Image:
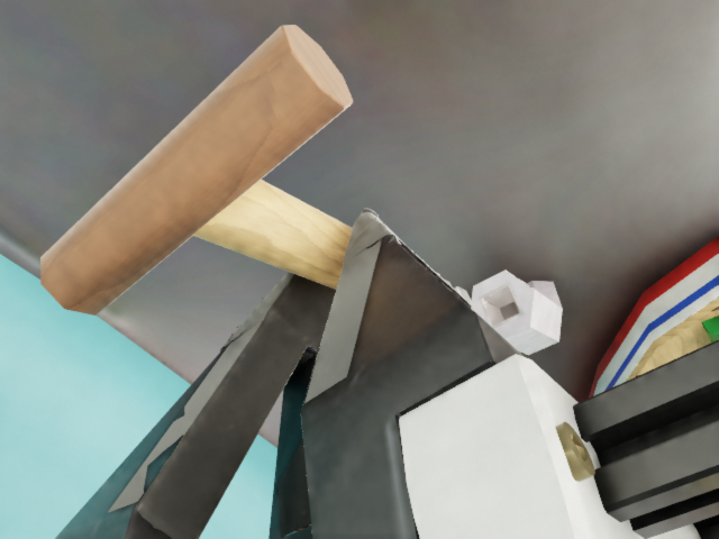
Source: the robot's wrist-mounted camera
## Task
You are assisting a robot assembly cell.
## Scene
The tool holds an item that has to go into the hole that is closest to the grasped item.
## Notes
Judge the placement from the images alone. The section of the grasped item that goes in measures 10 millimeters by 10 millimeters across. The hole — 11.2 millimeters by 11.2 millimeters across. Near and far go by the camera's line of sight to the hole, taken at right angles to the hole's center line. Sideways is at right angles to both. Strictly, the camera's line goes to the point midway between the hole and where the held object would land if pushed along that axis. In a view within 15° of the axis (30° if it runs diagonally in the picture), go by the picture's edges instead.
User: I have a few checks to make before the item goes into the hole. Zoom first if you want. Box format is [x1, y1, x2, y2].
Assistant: [430, 260, 560, 390]
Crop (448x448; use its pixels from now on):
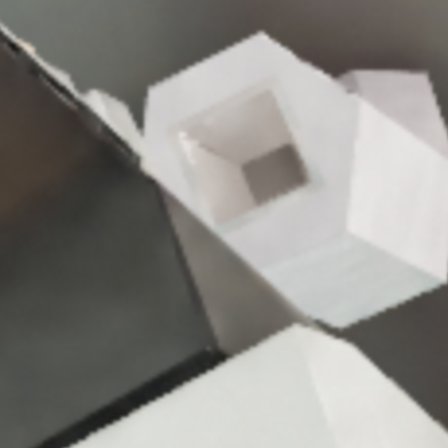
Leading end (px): (118,185)
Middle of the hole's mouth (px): (244,157)
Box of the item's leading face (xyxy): [62, 123, 176, 248]
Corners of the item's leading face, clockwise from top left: (62,168), (139,123), (176,204), (96,248)
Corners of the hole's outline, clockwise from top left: (178,133), (271,87), (312,181), (216,226)
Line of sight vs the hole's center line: 22°
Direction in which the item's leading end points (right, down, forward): [0.58, 0.26, 0.77]
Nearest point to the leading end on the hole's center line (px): (115,88)
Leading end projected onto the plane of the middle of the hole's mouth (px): (247,242)

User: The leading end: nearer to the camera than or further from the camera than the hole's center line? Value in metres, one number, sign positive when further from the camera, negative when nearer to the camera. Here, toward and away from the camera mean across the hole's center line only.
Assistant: -0.0045

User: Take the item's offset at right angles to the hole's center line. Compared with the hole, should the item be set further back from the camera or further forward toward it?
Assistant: Further back

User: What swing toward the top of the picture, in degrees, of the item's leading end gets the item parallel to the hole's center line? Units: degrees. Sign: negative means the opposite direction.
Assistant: 0

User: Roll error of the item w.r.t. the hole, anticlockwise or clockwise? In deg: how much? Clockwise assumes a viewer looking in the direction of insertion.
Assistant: 3° anticlockwise
